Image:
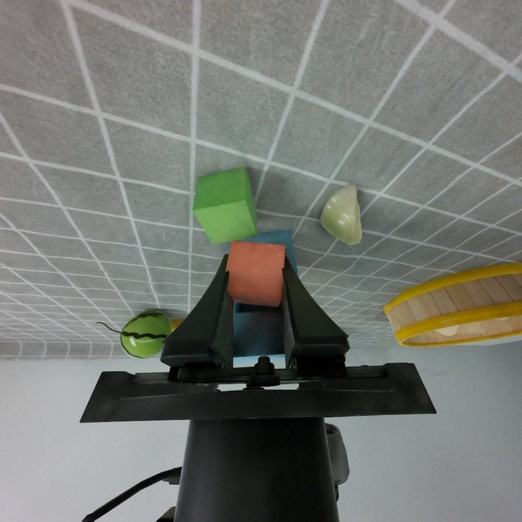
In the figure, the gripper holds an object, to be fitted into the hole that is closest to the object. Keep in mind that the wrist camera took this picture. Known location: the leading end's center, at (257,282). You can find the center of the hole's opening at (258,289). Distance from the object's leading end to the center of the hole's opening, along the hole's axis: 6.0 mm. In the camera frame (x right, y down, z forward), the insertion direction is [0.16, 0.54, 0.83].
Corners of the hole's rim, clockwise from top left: (236,272), (280,267), (284,309), (235,313)
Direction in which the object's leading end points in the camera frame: [0.02, 0.39, 0.92]
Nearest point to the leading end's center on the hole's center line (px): (257,285)
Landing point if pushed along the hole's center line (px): (258,286)
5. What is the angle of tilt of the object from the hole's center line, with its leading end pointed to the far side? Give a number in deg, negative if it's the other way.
12
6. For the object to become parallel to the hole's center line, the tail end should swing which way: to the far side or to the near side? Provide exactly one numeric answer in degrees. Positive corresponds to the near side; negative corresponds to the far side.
-12
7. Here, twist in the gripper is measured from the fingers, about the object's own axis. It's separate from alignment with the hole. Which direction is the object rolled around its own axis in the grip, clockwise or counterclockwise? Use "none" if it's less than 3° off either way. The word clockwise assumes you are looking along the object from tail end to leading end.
Clockwise
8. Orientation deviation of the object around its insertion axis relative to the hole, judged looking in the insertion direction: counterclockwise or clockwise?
clockwise
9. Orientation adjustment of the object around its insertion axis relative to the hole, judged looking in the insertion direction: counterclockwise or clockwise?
counterclockwise
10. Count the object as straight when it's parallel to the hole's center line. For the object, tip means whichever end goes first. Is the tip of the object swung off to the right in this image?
No.
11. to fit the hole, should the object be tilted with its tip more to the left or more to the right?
right
